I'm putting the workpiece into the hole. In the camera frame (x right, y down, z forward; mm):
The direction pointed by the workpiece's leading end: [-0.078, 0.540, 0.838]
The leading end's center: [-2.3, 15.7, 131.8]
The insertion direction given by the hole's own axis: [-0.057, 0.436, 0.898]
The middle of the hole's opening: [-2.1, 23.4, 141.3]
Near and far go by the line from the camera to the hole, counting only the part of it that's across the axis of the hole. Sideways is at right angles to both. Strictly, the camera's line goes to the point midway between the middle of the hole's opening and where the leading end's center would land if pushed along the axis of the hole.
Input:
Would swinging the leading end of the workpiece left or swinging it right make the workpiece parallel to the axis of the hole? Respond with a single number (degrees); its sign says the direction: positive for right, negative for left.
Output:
0

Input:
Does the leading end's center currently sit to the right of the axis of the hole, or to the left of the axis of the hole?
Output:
left

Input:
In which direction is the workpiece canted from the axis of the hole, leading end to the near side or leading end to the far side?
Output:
near side

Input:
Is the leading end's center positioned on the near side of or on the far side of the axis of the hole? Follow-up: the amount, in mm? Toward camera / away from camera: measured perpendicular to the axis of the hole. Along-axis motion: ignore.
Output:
2.7 mm to the far side
